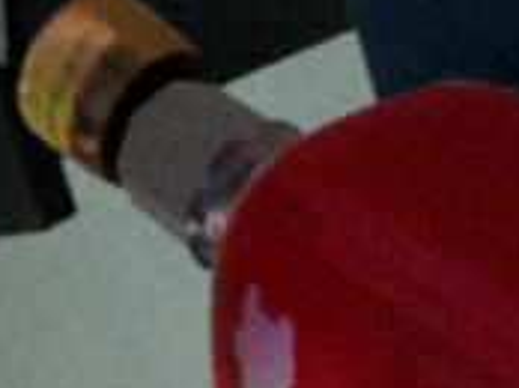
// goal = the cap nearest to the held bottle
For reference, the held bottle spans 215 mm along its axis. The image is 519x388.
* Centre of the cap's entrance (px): (155, 120)
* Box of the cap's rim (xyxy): [101, 53, 207, 184]
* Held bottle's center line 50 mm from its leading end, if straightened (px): (381, 298)
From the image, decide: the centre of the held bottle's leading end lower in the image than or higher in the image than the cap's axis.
Lower
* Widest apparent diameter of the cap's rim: 149 px
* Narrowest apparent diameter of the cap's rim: 80 px
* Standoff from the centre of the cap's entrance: 6.3 mm
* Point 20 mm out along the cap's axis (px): (229, 175)
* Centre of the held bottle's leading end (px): (172, 143)
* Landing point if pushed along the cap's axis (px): (150, 126)
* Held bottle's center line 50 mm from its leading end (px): (365, 280)
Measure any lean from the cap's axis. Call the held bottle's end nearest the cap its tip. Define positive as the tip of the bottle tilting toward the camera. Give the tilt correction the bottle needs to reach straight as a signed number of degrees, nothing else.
10.2
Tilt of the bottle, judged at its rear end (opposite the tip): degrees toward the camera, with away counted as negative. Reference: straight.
10.2°
